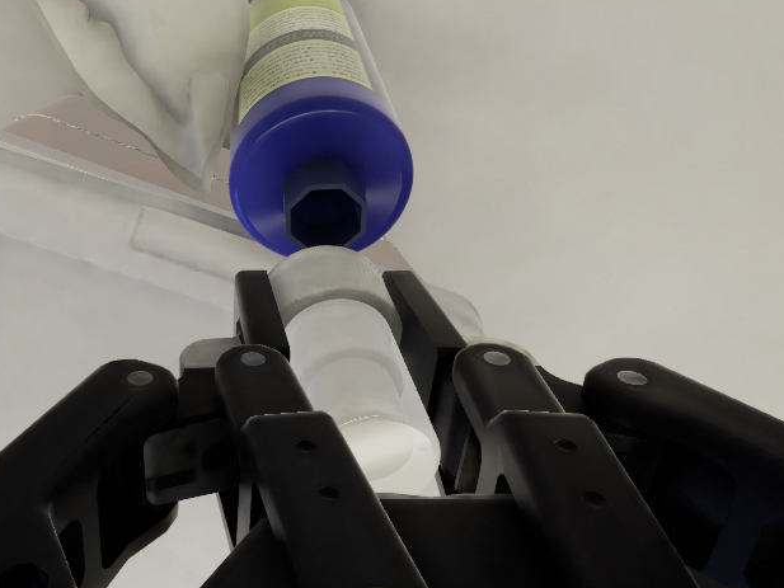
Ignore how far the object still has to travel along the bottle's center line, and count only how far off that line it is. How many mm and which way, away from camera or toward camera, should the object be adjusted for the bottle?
1.6 mm away from the camera.
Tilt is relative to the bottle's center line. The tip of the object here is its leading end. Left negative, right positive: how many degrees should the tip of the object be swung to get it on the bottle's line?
5.4°
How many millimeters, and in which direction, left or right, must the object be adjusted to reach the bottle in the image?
4.1 mm, right
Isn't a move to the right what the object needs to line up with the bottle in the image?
Yes
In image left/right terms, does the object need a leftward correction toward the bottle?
No
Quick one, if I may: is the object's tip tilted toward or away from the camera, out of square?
Away
